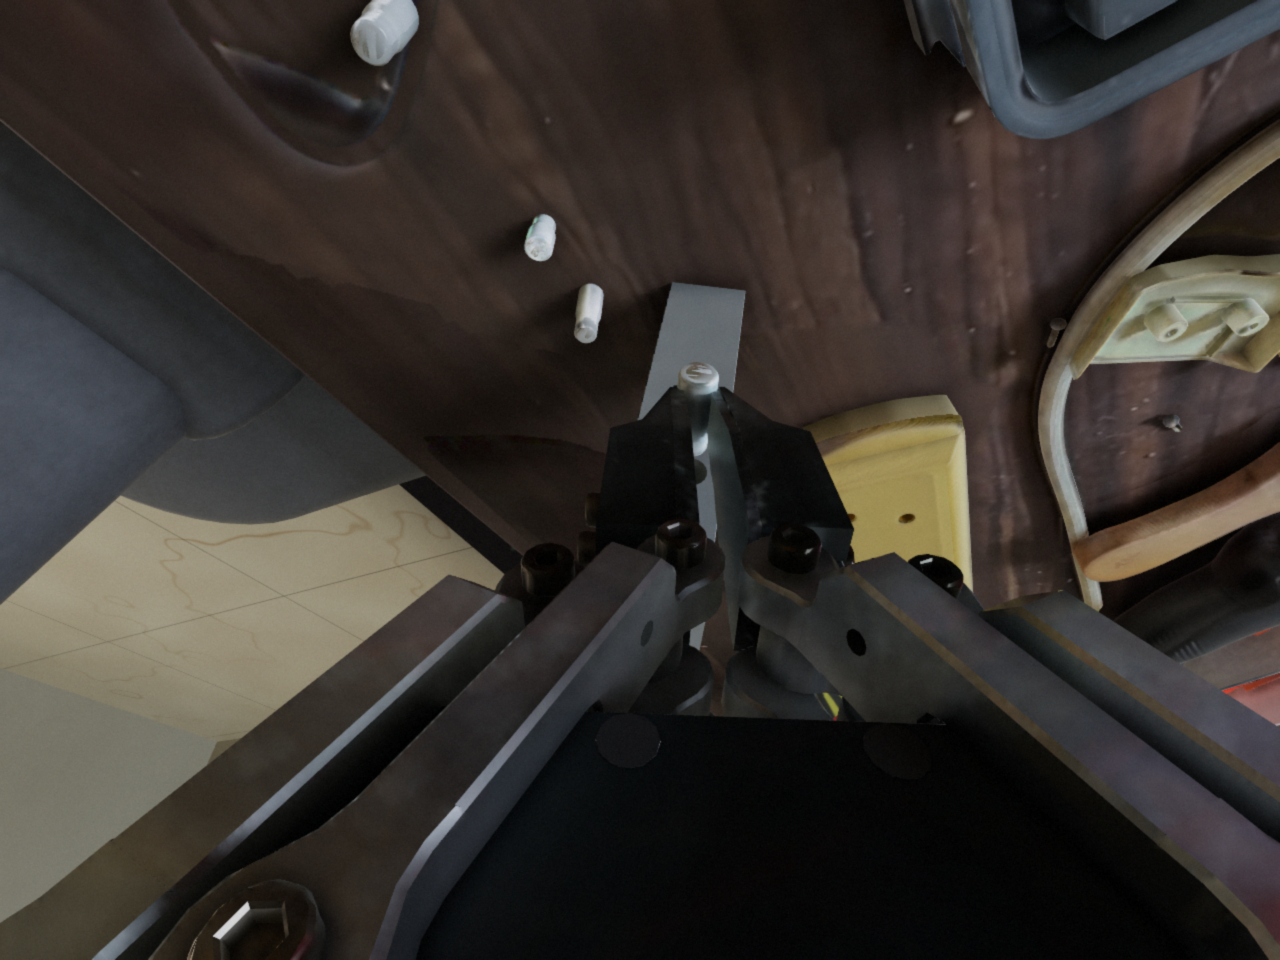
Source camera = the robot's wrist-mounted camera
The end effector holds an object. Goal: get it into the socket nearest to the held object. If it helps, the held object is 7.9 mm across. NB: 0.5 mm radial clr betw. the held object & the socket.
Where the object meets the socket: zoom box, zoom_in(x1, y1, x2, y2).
zoom_in(540, 320, 800, 580)
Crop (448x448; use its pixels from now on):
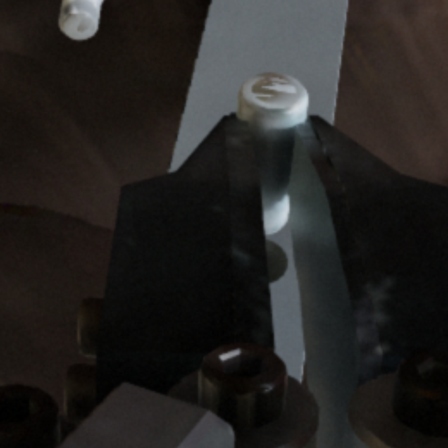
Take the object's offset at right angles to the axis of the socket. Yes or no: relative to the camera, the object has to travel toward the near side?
No
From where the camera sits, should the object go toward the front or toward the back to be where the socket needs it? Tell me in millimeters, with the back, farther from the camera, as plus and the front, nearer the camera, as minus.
+9.8 mm
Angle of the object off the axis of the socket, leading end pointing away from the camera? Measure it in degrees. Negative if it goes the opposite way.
-5
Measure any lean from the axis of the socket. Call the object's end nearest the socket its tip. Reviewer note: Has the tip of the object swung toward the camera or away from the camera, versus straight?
The tip has swung 5° toward the camera.
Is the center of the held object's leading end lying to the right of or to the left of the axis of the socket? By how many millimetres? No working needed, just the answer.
0.2 mm left
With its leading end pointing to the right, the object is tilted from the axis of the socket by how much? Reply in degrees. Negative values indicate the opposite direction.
1
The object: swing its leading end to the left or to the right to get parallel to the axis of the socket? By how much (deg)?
1 degree left
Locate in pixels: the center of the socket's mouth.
(257, 260)
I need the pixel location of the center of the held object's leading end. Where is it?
(260, 218)
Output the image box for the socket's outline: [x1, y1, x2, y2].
[226, 237, 288, 284]
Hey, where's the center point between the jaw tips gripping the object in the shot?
(265, 131)
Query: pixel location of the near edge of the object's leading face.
(258, 237)
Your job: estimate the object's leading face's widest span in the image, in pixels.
54
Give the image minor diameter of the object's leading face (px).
36
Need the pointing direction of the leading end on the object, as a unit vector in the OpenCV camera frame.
[-0.02, 0.70, 0.71]
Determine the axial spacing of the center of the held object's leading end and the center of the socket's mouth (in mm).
19.7
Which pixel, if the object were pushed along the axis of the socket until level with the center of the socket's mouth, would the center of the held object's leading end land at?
(249, 314)
